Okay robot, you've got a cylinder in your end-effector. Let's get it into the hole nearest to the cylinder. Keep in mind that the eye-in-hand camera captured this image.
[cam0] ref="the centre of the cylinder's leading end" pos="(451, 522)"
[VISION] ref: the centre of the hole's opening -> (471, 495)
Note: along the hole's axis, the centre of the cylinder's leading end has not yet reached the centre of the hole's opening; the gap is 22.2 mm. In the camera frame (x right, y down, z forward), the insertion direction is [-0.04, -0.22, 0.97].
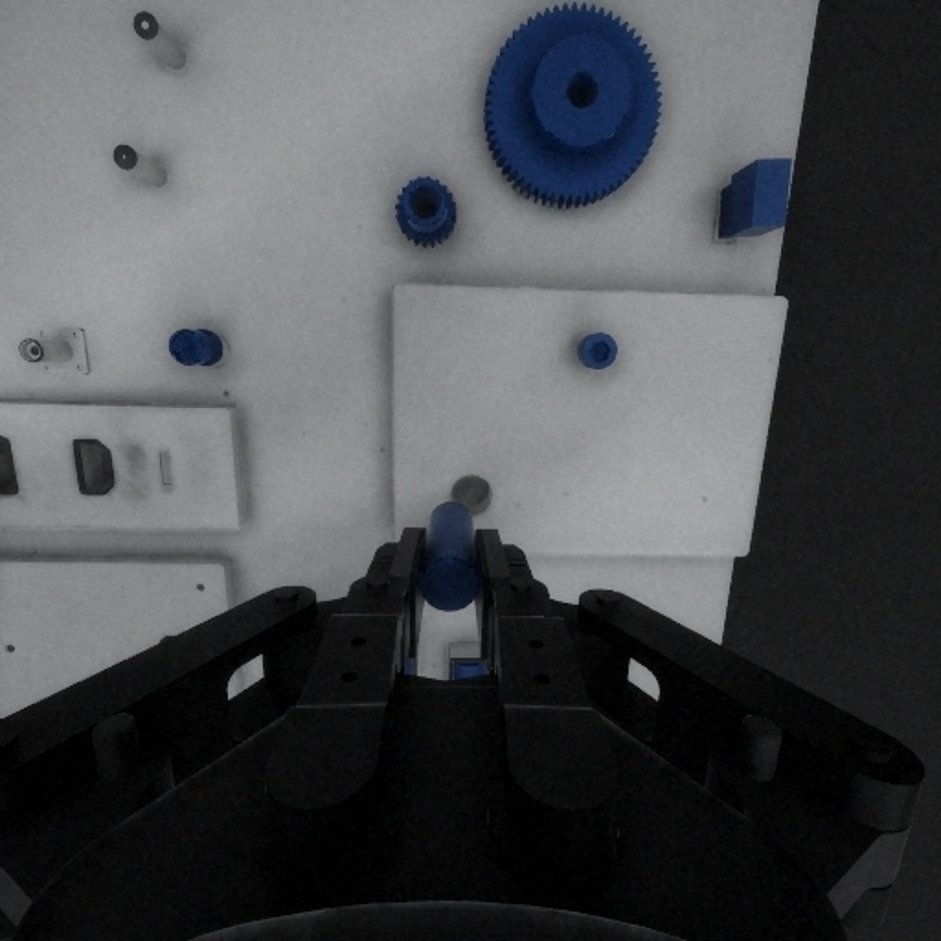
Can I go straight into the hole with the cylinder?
No. Move the cylinder 8.5 mm to the right and 3.2 mm nearer to the camera. Then slide it straight in.
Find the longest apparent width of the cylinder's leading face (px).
44 px
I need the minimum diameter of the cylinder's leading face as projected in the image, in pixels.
41 px
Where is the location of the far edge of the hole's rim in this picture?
(473, 515)
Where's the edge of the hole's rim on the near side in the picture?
(470, 475)
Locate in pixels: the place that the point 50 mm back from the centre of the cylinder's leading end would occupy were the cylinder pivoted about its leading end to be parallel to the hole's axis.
(451, 582)
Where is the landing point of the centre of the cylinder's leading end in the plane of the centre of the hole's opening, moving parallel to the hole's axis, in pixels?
(451, 504)
